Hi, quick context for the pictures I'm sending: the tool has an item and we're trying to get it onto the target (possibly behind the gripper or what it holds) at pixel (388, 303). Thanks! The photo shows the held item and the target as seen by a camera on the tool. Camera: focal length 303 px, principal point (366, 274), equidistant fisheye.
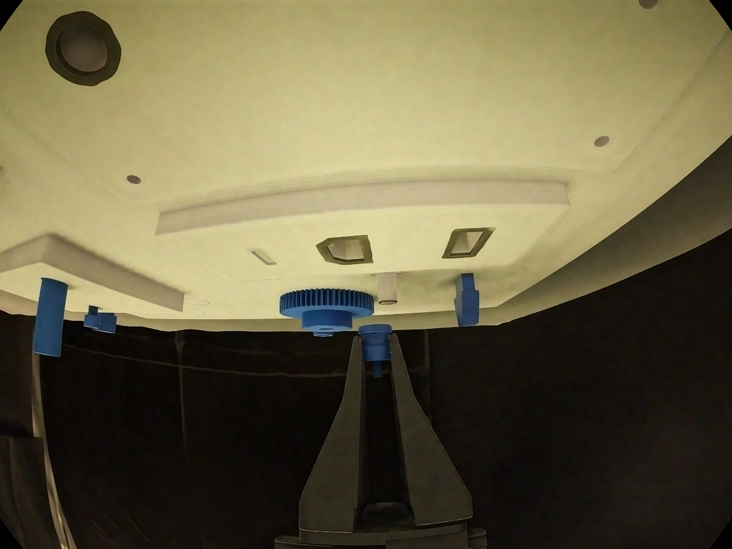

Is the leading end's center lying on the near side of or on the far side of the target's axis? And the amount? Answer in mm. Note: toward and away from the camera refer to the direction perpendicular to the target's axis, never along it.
Can't tell exactly from this view: somewhere between 5.0 mm to the near side and 6.0 mm to the far side. I'd look again from closer, or from another side.

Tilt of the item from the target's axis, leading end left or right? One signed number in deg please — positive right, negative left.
-1

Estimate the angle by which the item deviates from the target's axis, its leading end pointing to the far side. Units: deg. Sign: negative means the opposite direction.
1
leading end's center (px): (374, 326)
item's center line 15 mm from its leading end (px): (376, 360)
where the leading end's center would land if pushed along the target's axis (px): (373, 304)
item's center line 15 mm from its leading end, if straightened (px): (376, 360)
